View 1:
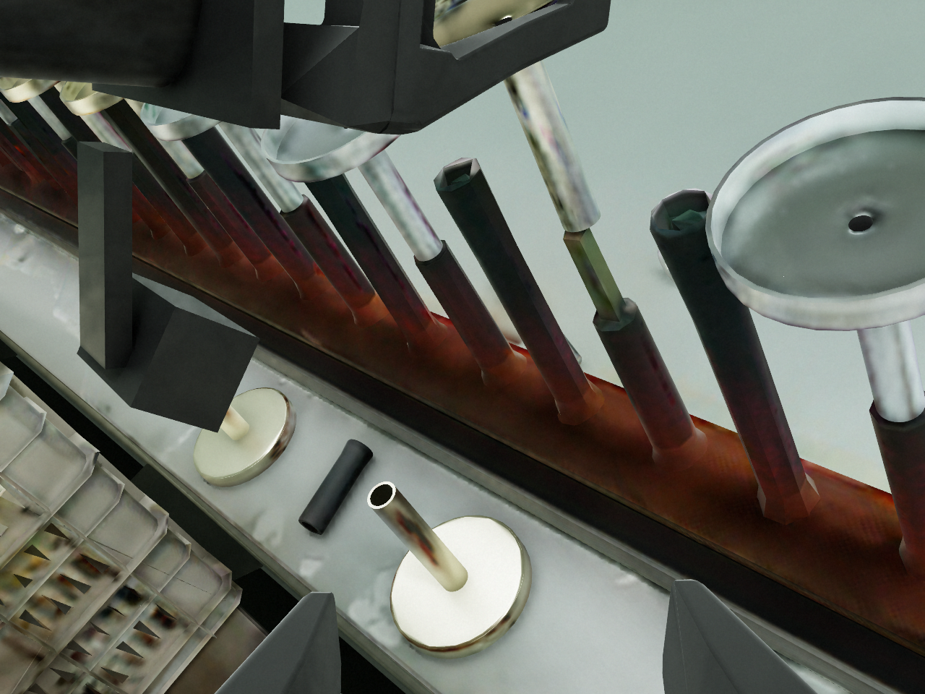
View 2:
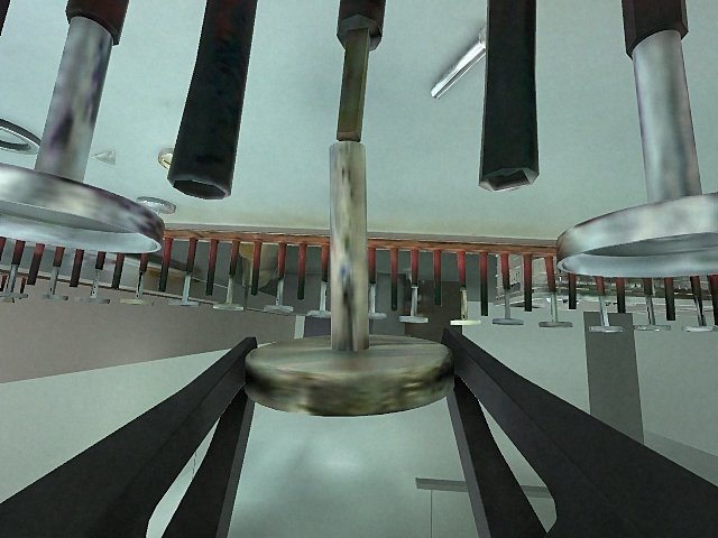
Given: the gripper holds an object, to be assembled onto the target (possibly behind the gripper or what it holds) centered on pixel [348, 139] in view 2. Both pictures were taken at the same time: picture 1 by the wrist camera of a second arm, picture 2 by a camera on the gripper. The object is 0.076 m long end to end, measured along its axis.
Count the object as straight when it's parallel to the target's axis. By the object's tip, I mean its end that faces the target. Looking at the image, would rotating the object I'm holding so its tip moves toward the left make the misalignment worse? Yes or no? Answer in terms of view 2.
Yes
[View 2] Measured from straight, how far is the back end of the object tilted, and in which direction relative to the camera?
6.5°, away from the camera
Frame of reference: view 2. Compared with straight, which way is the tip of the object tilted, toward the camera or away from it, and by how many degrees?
Toward the camera, 6.5°
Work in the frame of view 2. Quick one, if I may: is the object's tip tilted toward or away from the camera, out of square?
Toward
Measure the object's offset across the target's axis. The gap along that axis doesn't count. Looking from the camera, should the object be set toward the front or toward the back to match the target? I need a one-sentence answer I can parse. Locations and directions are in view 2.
It should be set toward the front.
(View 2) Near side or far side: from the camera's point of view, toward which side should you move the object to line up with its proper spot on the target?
Near side
